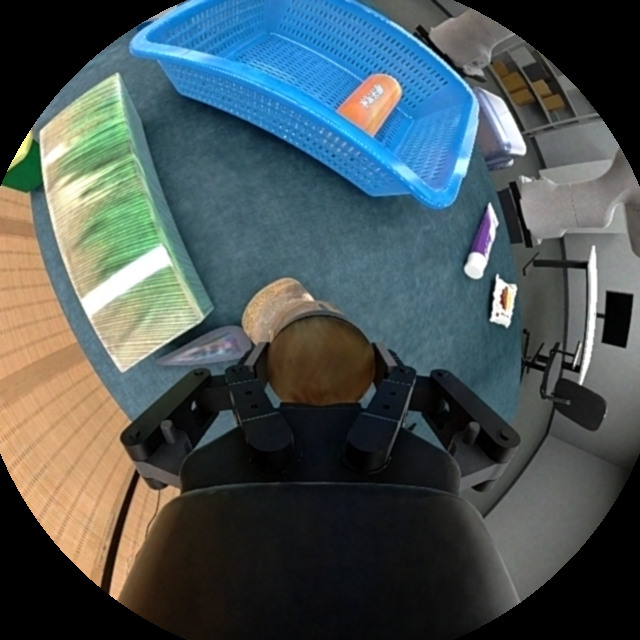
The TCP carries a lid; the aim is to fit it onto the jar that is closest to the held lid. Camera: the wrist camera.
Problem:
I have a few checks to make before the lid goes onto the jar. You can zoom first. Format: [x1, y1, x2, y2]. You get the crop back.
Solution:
[230, 280, 390, 440]
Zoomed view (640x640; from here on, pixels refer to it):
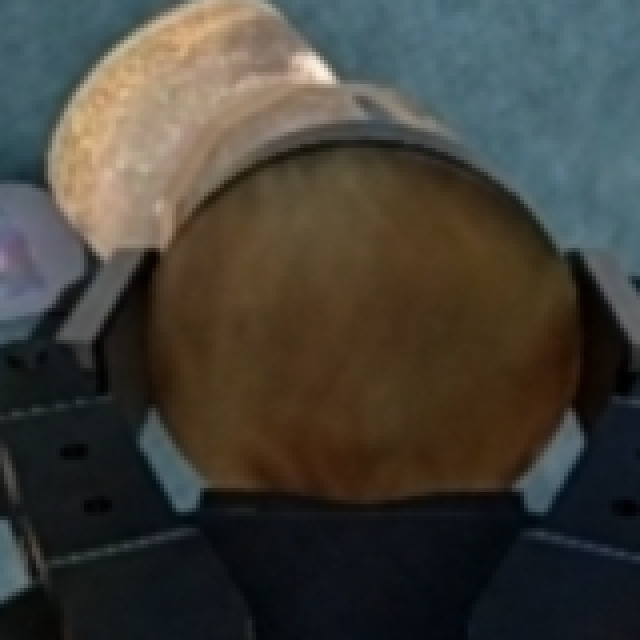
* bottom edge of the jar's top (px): (338, 408)
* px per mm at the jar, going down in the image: 5.6

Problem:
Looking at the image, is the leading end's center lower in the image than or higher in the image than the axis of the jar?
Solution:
lower

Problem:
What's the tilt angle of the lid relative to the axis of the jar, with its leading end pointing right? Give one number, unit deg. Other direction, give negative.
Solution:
20
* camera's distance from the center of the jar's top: 16.6 cm
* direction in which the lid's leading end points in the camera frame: [0.01, -0.21, 0.98]
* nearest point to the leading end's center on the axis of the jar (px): (363, 271)
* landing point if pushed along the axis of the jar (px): (336, 296)
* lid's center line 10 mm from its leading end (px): (362, 342)
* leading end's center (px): (362, 318)
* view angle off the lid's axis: 22°
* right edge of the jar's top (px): (487, 238)
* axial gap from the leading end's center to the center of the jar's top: 13.2 mm

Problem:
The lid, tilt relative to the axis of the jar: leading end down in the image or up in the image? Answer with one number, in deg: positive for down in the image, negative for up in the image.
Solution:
-4

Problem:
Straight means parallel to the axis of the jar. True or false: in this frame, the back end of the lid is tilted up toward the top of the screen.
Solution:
False
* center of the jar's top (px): (337, 252)
